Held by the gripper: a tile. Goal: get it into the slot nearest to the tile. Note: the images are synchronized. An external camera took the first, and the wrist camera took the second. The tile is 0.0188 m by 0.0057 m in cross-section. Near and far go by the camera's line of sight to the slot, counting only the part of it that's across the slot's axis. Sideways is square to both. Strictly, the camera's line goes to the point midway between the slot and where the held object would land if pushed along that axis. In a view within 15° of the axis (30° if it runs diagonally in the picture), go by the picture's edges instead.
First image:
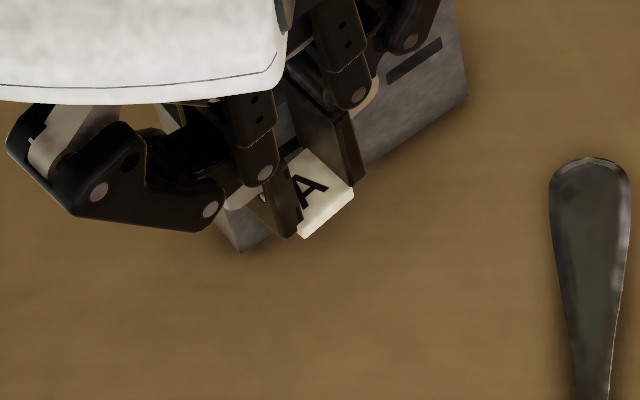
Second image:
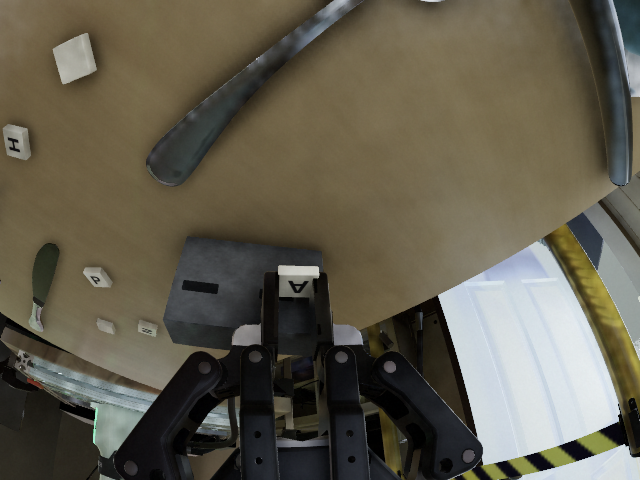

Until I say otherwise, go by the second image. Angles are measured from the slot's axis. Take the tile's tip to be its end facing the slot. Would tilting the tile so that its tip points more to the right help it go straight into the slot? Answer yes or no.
no
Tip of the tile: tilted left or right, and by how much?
Right by 6.5°
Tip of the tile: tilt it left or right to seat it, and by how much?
Left by 6.5°
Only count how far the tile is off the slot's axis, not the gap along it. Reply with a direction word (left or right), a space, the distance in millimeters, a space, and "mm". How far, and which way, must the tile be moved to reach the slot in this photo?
left 9 mm
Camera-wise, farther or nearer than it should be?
Nearer
